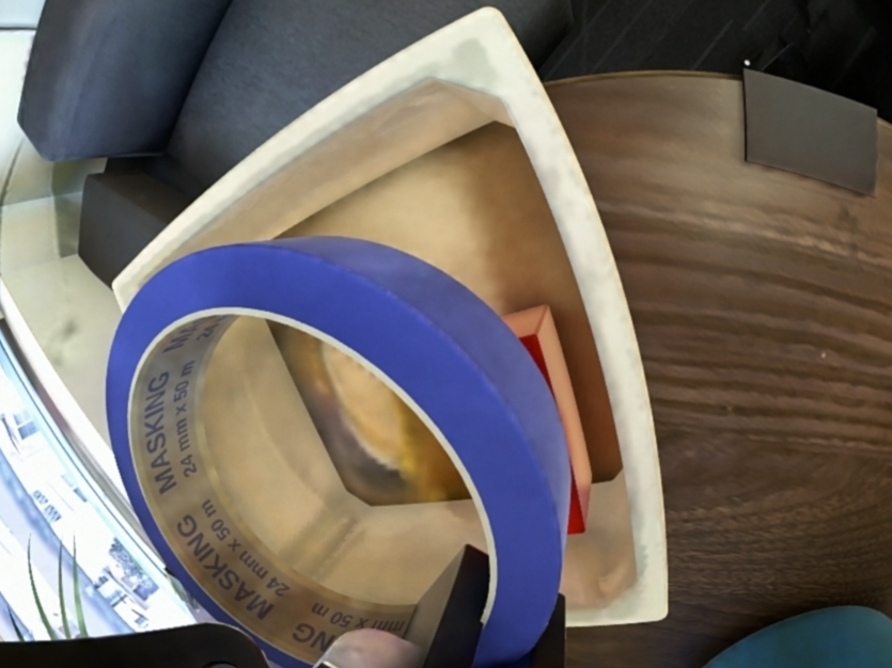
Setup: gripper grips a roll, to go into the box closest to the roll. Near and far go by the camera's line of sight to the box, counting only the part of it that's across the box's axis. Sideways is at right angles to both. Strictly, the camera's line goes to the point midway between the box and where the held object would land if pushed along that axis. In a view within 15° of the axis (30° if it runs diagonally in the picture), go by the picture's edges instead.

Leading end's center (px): [333, 472]
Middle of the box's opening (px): [338, 437]
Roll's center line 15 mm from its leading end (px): [294, 509]
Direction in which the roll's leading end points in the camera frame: [0.44, -0.30, 0.85]
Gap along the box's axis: 9.1 mm
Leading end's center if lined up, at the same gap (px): [316, 457]
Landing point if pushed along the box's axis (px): [354, 450]
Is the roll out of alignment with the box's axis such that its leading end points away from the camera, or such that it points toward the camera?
Away
